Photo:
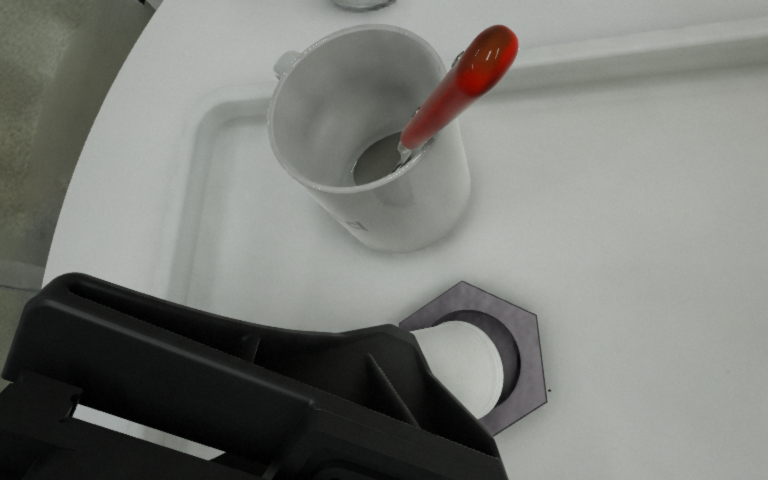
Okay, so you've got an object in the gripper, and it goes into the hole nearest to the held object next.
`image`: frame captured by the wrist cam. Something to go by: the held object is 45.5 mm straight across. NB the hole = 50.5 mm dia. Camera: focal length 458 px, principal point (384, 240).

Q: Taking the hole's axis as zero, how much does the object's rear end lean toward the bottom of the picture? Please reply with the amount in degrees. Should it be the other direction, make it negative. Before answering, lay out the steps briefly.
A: Leading end at (459, 369)
20 mm back along its center line: (435, 374)
If it were straight, that would be at (453, 370)
The difference has a component of 5.0 px toward the bottom of the picture
At about 2.4 px/mm, that's 5.0 / 2.4 = 2.1 mm
Its rear end leans asin(2.1 / 20) = 6° that way, so its leading end points toward the top of the picture
Final answer: 6
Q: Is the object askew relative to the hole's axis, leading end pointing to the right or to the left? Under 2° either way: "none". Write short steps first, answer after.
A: Leading end at (459, 369)
20 mm back along its center line: (435, 374)
If it were straight, that would be at (453, 370)
The difference has a component of 19.2 px to the left
At about 2.29 px/mm, that's 19.2 / 2.29 = 8.4 mm
Its rear end leans asin(8.4 / 20) = 25° that way, so its leading end points to the right
Final answer: Right
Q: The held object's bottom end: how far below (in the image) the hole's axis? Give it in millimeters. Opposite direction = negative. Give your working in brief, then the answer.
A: Leading end at (459, 369), hole at (468, 360)
Gap along the axis ≈ 14.9 mm
Pushed straight in, it lands at (462, 369)
Its miss has a component of 9.5 px toward the bottom of the picture
Scale that way ≈ 2.07 px/mm
Offset = 9.5 / 2.07 = 4.6 mm
Final answer: 4.6
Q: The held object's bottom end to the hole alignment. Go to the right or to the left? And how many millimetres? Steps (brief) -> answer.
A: Leading end at (459, 369), hole at (468, 360)
Gap along the axis ≈ 14.9 mm
Pushed straight in, it lands at (462, 369)
Its miss has a component of 6.1 px to the left
Scale that way ≈ 2.01 px/mm
Offset = 6.1 / 2.01 = 3.0 mm
Final answer: Right, 3.0 mm
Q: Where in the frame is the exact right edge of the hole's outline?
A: (520, 359)
